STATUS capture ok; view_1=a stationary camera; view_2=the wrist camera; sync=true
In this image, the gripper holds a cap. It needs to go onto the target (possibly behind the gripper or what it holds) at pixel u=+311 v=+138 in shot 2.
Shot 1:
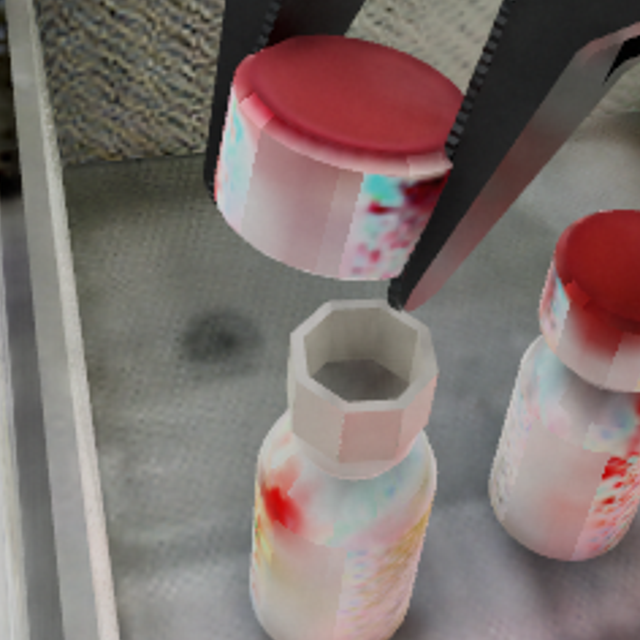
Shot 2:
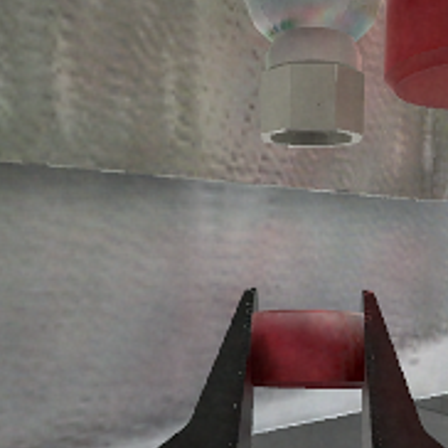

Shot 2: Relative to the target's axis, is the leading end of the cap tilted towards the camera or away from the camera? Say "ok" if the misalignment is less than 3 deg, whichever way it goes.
away
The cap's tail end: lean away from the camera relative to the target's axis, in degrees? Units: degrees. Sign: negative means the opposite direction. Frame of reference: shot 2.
-12
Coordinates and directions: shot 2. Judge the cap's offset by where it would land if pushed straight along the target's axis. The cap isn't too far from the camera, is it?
Yes, it is.
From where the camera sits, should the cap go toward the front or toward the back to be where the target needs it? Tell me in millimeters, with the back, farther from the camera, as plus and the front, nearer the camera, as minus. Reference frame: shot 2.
-9.9 mm
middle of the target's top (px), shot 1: (363, 352)
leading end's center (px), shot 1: (333, 207)
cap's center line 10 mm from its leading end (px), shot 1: (355, 119)
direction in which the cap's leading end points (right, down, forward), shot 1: [-0.26, 0.81, 0.52]
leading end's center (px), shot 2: (308, 315)
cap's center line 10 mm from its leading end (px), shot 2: (308, 370)
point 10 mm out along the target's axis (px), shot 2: (310, 198)
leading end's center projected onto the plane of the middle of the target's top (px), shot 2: (311, 148)
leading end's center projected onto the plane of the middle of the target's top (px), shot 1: (311, 405)
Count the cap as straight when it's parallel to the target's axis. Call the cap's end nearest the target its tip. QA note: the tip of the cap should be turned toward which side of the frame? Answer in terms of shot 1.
Right
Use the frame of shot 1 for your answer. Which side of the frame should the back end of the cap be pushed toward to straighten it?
Left
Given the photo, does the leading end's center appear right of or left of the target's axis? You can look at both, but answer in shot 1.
left
